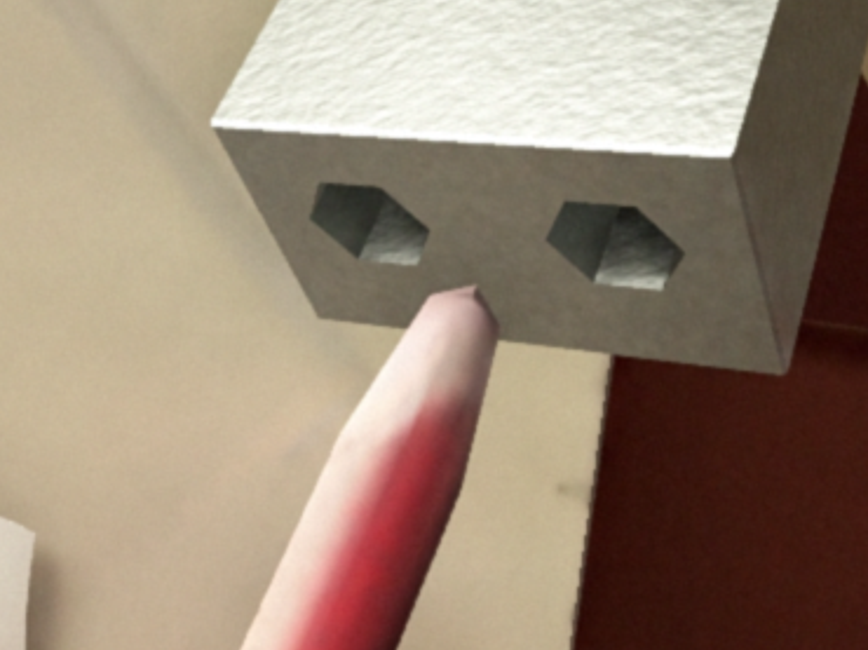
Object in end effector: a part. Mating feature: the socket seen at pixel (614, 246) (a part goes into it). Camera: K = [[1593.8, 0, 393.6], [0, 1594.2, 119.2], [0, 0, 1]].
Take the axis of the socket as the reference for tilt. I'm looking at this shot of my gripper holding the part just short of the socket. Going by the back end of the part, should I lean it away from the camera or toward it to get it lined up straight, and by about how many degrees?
Toward the camera, 3°

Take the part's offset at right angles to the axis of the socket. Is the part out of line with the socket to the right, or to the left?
left

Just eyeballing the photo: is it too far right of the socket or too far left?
It's too far left.

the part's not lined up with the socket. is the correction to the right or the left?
to the right

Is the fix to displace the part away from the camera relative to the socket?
Yes

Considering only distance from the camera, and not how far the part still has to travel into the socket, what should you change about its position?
Move it farther from the camera
